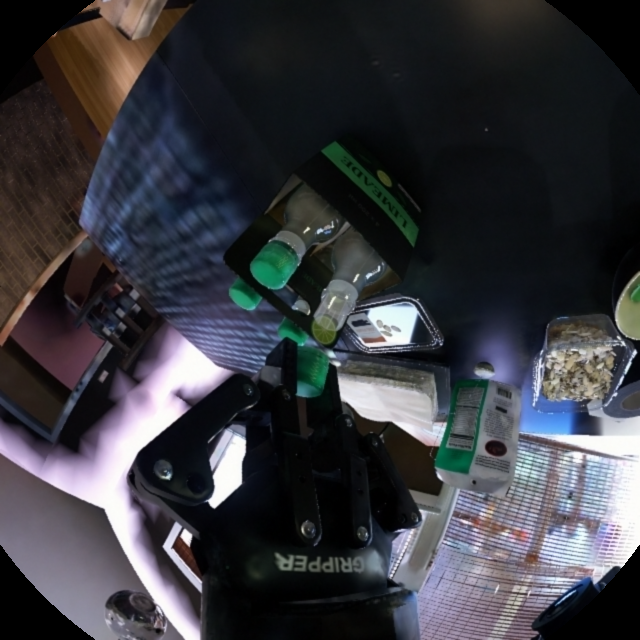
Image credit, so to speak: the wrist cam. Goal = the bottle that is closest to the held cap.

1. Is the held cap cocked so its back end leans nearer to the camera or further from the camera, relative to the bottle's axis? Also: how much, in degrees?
nearer, 7°

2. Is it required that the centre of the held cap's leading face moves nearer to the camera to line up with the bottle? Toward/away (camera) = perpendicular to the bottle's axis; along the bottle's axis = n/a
no

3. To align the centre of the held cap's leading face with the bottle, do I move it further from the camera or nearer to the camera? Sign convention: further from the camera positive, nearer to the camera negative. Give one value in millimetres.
9.9
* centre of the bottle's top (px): (327, 321)
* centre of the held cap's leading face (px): (308, 357)
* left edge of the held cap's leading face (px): (287, 350)
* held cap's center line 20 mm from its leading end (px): (299, 387)
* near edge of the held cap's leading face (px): (312, 347)
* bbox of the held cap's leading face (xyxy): [287, 345, 329, 367]
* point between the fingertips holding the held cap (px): (301, 360)
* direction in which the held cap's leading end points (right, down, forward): [0.20, -0.78, 0.59]
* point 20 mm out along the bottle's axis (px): (315, 345)
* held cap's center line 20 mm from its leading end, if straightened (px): (292, 386)
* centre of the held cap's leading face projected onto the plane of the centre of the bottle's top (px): (330, 314)
